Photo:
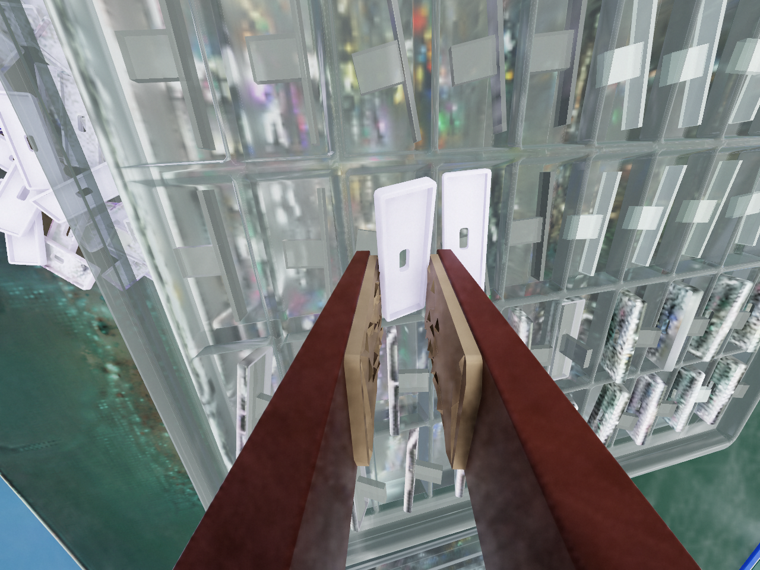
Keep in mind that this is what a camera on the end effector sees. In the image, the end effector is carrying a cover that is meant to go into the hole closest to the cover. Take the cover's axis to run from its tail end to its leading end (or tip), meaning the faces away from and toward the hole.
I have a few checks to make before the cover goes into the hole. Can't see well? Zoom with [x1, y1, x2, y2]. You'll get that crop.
[290, 40, 610, 360]
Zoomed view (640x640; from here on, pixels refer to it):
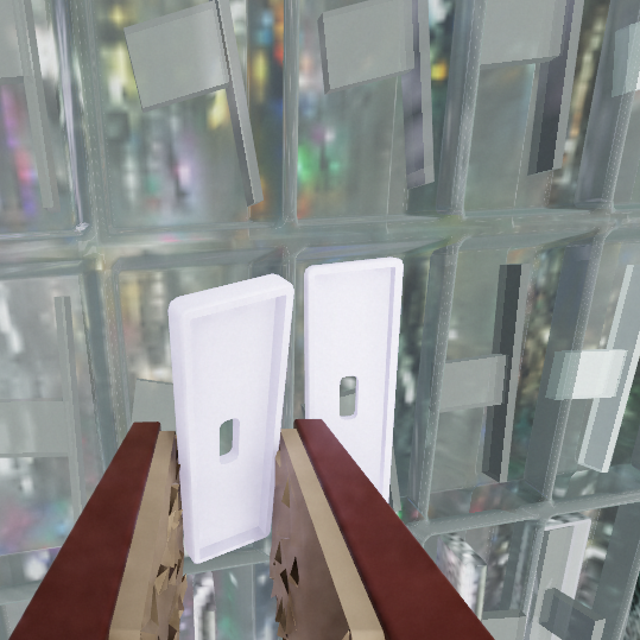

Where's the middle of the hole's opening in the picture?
(206, 421)

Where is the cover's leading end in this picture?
(222, 434)

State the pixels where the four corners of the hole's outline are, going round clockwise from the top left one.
(110, 257), (283, 247), (280, 547), (141, 569)

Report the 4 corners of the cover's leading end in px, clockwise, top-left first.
(165, 297), (278, 269), (259, 521), (183, 550)

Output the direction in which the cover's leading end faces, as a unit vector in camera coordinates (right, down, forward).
[-0.41, -0.62, 0.67]

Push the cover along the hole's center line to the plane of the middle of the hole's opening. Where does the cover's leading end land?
(204, 417)

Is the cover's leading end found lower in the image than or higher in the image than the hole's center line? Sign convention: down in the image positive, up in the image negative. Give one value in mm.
-0.5

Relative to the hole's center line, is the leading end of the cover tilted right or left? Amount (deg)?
Left, 13°

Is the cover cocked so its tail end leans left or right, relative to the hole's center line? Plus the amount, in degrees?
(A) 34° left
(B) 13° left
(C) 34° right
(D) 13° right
D

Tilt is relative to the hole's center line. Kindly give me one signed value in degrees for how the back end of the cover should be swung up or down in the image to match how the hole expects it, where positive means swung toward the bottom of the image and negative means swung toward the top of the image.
-20°

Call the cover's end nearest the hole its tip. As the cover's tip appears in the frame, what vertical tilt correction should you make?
Tip tilted down

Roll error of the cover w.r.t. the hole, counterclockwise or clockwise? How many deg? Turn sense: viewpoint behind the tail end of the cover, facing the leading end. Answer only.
Counterclockwise, 7°

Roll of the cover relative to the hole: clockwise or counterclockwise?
Counterclockwise

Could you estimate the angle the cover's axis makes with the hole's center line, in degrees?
24°
